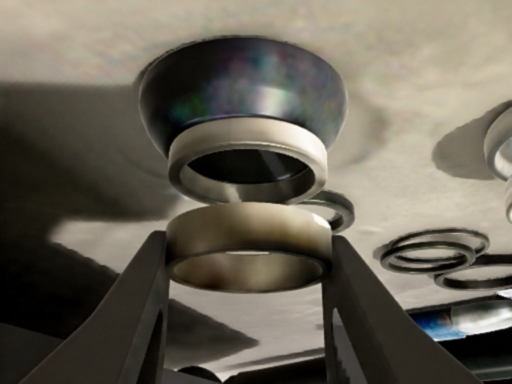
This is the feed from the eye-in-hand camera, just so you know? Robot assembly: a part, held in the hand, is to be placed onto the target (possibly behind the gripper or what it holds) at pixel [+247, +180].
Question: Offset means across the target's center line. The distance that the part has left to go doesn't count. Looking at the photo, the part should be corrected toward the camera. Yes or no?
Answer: No
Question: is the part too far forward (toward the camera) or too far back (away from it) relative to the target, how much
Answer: too far forward, 2.8 mm
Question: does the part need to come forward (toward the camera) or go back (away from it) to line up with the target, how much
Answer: back, 2.8 mm
